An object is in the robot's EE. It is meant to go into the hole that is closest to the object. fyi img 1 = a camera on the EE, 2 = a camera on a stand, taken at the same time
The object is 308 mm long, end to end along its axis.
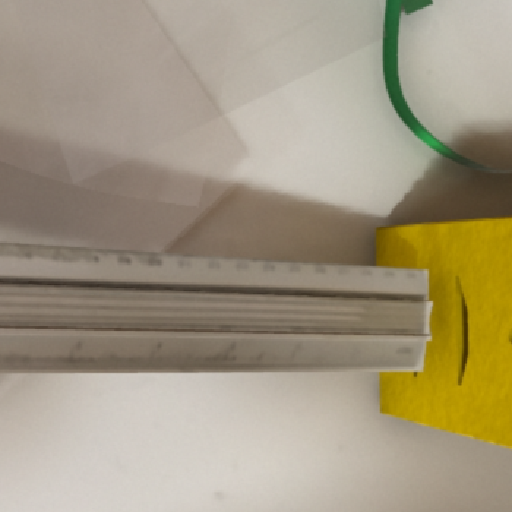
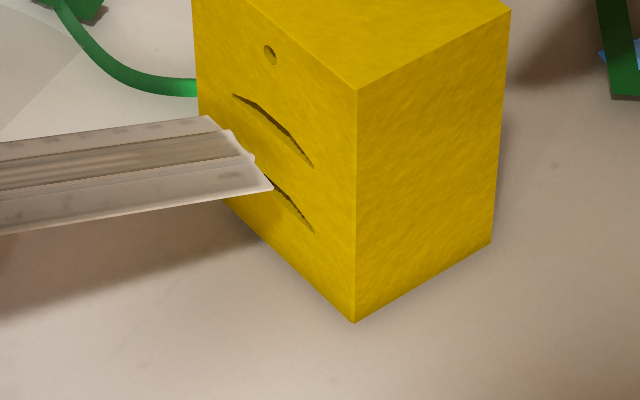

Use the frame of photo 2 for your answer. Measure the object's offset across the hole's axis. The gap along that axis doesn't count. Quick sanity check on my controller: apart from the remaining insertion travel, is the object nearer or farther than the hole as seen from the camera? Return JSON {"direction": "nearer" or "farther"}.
{"direction": "farther"}
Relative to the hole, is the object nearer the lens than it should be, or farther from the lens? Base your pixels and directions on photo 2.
Farther
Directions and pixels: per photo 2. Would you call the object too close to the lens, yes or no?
No
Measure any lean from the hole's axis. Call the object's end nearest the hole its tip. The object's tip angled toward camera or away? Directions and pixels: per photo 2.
away
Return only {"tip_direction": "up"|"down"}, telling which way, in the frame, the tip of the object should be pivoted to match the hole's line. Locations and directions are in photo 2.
{"tip_direction": "up"}
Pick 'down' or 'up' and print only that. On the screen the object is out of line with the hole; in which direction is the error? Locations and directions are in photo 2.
down
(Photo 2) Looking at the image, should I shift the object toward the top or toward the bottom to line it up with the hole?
Shift it toward the top of the image.
